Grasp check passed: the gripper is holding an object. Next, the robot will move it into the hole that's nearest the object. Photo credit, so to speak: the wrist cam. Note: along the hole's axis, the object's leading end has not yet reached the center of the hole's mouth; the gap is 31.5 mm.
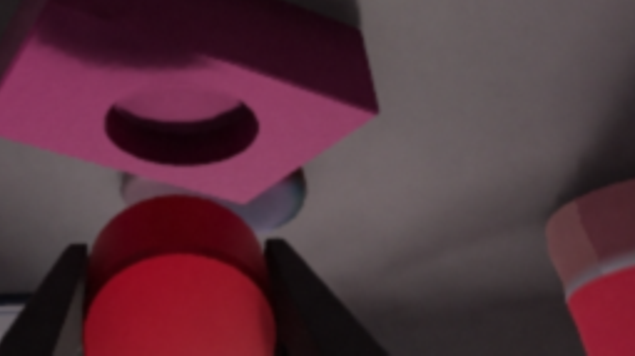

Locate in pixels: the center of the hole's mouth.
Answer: [180, 129]

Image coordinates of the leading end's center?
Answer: [176, 274]

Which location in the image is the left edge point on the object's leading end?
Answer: [86, 274]

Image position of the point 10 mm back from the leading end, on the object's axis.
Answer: [178, 318]

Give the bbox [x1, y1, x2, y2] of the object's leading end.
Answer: [87, 194, 265, 349]

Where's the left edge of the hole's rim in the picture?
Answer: [103, 127]

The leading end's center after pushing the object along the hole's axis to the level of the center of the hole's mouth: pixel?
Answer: [179, 112]

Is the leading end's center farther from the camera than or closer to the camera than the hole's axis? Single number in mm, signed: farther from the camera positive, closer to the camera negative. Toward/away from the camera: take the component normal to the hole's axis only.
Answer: -6.2

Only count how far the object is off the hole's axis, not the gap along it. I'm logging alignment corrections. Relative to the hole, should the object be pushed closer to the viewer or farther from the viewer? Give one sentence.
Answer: It should be pushed farther from the viewer.

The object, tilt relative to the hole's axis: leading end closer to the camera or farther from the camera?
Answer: farther

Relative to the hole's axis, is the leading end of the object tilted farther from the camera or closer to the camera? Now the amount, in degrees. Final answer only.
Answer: farther, 34 deg
